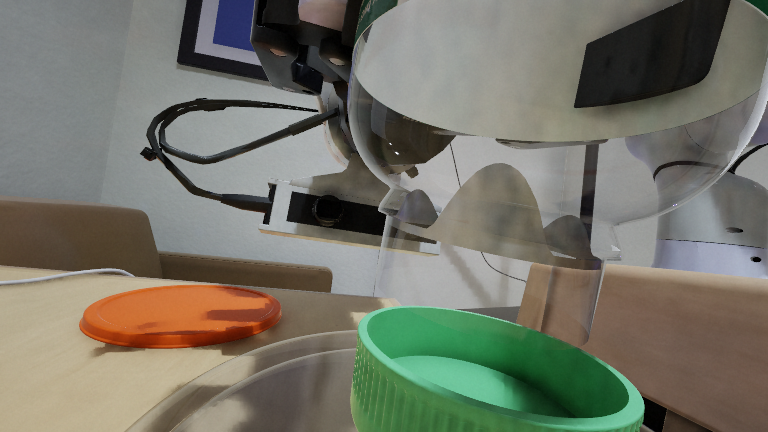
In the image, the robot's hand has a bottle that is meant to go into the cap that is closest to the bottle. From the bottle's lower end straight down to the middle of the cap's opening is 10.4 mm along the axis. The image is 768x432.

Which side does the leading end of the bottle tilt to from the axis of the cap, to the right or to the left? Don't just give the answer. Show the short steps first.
Leading end at (471, 295)
50 mm back along its center line: (512, 100)
If it were straight, that would be at (494, 106)
The difference has a component of 17.0 px to the right
At about 4.21 px/mm, that's 17.0 / 4.21 = 4.0 mm
Its upper end leans asin(4.0 / 50) = 5° that way, so its leading end points to the left
Answer: left
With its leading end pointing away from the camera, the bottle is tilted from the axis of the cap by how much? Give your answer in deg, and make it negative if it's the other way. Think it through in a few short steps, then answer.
Leading end at (471, 295)
50 mm back along its center line: (512, 100)
If it were straight, that would be at (494, 106)
The difference has a component of 6.5 px nearer to the camera
At about 1.74 px/mm, that's 6.5 / 1.74 = 3.7 mm
Its upper end leans asin(3.7 / 50) = 4° that way, so its leading end points further from the camera
Answer: +4
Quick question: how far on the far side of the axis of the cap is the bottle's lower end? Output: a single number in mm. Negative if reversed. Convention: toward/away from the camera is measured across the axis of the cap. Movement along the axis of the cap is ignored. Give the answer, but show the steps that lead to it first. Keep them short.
Leading end at (471, 295), cap at (479, 344)
Gap along the axis ≈ 10.4 mm
Pushed straight in, it lands at (466, 336)
Its miss has a component of 4.6 px further from the camera
Scale that way ≈ 1.32 px/mm
Offset = 4.6 / 1.32 = 3.5 mm
Answer: +3.5
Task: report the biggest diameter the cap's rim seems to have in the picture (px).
272 px
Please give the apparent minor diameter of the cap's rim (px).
88 px
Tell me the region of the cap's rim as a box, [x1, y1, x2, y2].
[365, 308, 629, 424]
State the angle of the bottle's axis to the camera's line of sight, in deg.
75°
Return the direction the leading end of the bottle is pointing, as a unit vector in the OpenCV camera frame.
[-0.18, 0.98, 0.06]
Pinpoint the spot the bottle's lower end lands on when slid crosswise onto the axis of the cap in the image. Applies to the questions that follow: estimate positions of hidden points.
(485, 301)
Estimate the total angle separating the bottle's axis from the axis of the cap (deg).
6°
